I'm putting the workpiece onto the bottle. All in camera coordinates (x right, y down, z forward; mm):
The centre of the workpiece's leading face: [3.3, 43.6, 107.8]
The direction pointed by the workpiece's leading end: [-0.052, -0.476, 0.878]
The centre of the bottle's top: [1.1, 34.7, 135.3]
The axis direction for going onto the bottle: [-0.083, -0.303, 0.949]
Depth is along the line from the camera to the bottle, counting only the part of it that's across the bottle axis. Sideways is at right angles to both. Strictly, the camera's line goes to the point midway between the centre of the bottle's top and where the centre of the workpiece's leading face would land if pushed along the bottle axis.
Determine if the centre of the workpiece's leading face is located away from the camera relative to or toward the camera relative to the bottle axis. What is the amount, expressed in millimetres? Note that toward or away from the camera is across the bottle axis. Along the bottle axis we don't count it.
0 mm
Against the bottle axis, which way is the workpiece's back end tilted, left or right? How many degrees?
Left, 3 degrees
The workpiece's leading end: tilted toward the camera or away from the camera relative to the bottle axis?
Toward
